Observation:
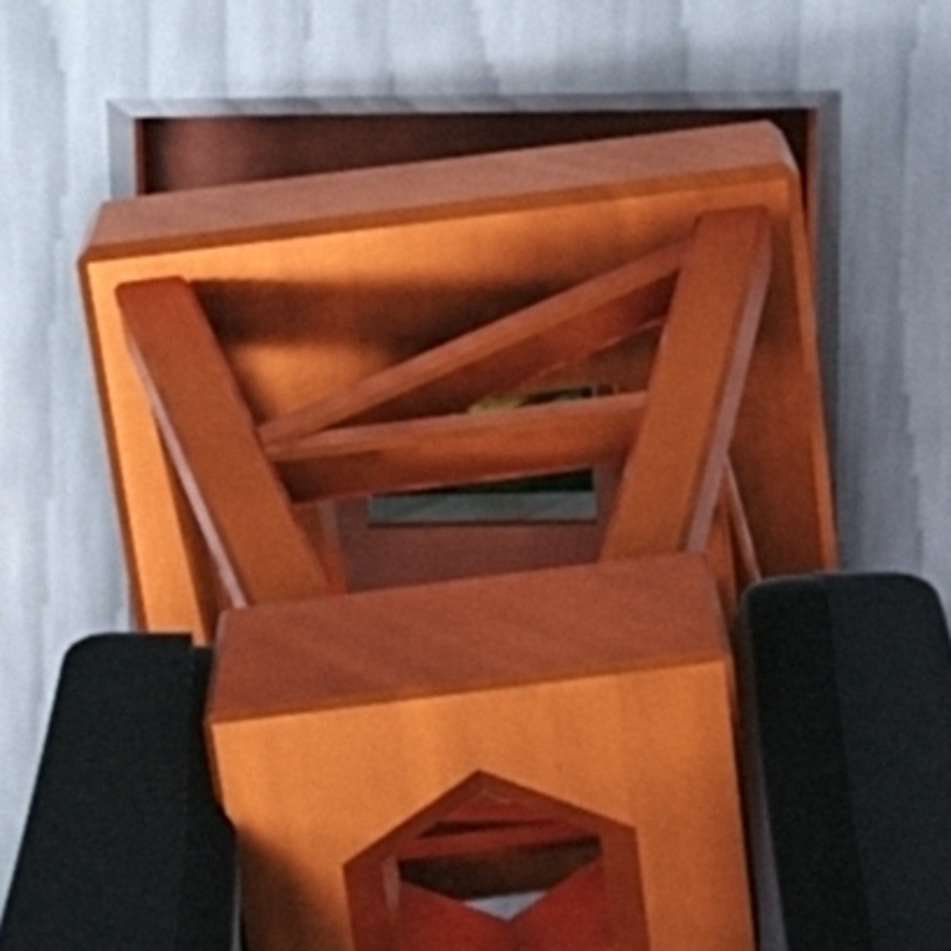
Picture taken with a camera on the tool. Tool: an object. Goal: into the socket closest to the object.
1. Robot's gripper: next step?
Swing the object's rear end 3° toward the camera, pivoting on its leading end. Turn it 6° clockwise, as seen from its rear end. Then push it straight in.
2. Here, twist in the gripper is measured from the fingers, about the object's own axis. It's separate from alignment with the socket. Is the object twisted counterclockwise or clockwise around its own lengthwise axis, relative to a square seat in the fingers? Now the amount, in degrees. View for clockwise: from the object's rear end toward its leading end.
7° counterclockwise
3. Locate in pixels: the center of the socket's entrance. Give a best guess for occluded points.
(481, 446)
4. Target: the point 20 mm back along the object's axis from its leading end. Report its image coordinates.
(486, 659)
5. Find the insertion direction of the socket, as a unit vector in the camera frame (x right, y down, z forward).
[-0.04, -0.23, 0.97]
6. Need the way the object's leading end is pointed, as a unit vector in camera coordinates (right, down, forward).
[-0.06, -0.29, 0.95]
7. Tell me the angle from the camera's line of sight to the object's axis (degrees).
21
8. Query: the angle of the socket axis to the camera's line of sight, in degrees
17
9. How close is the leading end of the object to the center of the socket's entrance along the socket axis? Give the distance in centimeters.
0.45 cm
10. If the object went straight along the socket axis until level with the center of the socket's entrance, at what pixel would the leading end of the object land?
(477, 448)
